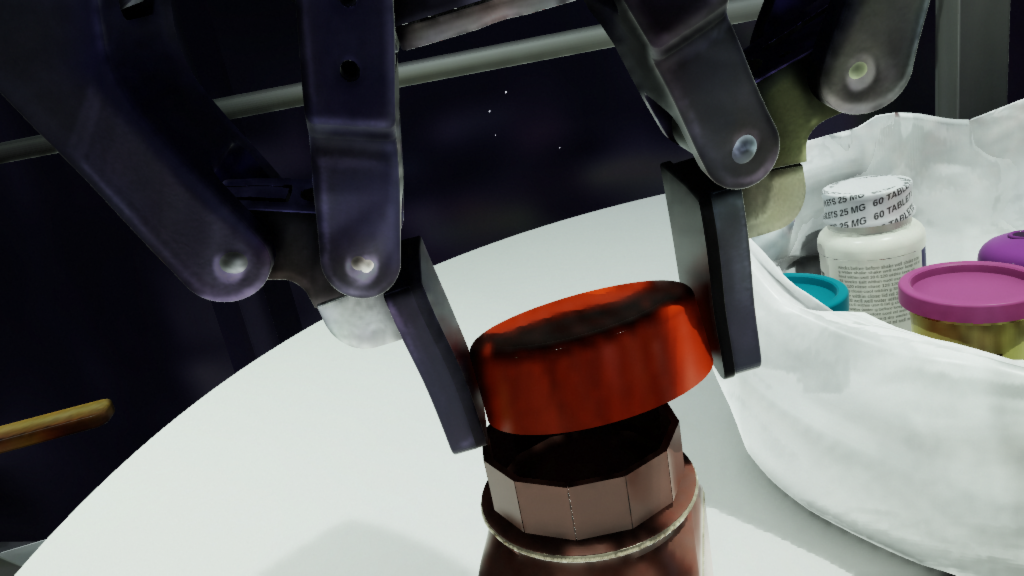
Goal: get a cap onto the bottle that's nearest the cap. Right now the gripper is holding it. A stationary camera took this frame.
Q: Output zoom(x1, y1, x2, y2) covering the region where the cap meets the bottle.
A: zoom(290, 96, 770, 576)
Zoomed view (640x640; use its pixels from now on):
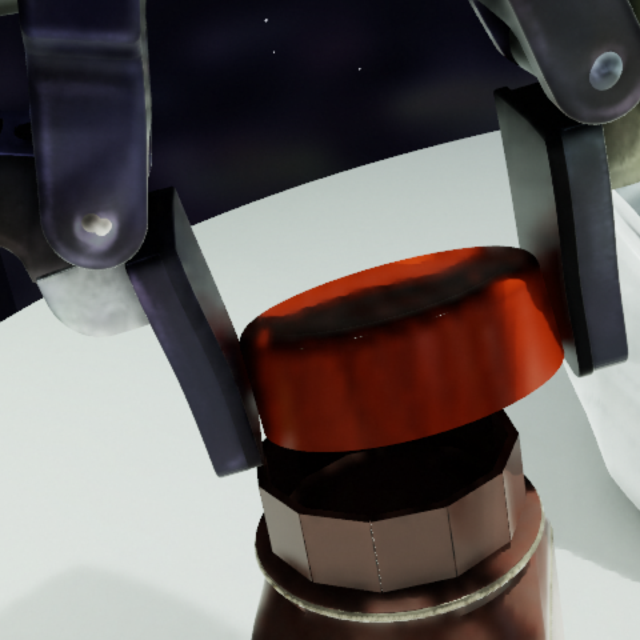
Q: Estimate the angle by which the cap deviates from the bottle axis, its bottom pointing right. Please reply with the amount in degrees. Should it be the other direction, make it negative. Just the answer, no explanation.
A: 6.0
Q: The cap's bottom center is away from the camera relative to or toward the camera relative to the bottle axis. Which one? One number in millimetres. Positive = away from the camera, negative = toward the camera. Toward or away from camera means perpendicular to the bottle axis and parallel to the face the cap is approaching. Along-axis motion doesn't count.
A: 2.8
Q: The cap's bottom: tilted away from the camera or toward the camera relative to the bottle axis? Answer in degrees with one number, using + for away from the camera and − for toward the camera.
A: -8.5
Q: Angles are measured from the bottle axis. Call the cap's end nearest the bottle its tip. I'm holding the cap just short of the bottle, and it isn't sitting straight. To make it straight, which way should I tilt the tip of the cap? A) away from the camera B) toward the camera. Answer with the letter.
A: A
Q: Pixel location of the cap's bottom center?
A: (410, 385)
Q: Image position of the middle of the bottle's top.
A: (382, 440)
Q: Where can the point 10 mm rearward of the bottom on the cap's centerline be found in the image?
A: (392, 320)
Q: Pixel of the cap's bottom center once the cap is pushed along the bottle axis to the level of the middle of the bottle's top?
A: (416, 426)
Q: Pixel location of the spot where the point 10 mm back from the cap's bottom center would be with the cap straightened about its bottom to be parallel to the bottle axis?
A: (400, 322)
